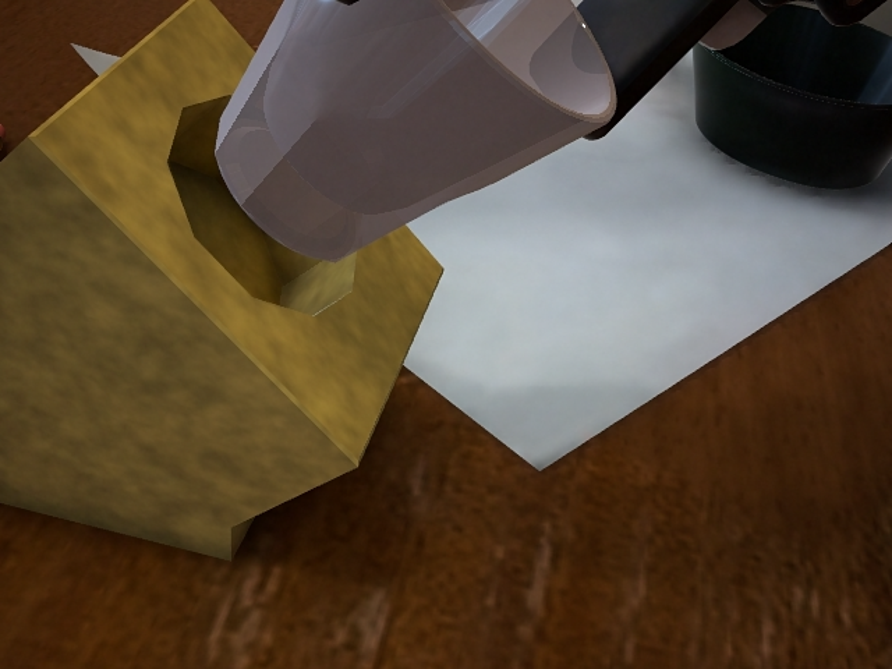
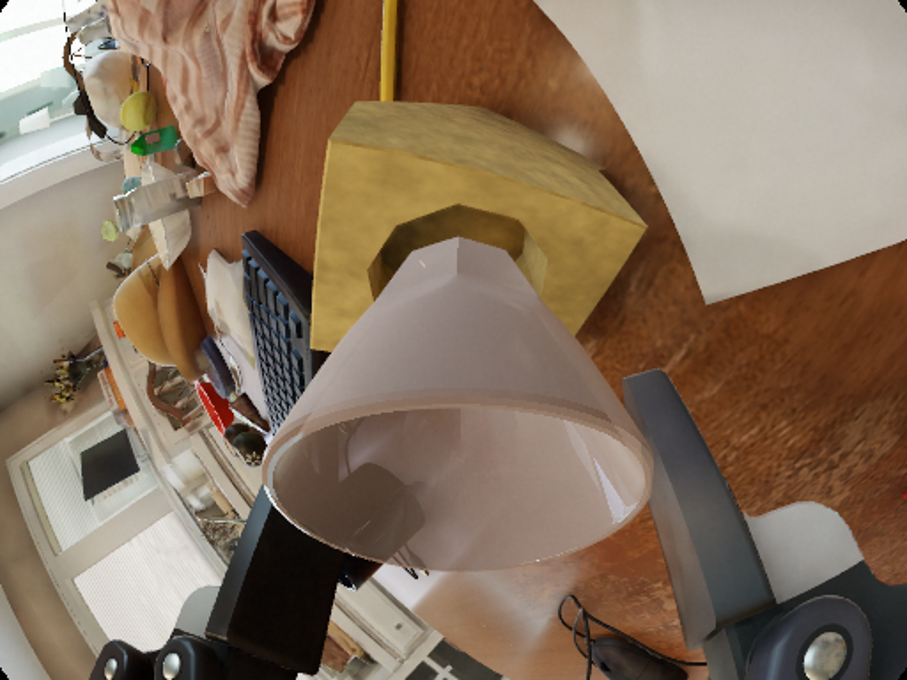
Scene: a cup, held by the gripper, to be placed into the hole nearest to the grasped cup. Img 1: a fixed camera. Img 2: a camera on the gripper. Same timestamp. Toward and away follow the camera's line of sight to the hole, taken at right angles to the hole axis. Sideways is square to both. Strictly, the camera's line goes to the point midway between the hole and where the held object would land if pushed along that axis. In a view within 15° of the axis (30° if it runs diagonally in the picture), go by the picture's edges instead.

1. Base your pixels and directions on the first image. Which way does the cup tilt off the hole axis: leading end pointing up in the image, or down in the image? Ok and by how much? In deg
down, 8°
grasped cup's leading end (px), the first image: [289, 188]
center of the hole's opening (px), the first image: [270, 203]
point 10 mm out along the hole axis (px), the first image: [305, 178]
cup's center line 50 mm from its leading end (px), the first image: [469, 10]
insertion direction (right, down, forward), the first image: [-0.74, 0.40, 0.54]
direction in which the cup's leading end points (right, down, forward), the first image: [-0.68, 0.53, 0.50]
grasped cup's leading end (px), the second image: [459, 299]
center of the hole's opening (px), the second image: [458, 286]
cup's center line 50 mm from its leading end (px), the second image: [458, 482]
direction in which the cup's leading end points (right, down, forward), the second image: [0.01, -0.65, 0.76]
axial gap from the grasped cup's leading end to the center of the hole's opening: 5.6 mm
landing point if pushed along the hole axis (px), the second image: [457, 285]
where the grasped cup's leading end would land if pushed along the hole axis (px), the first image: [270, 201]
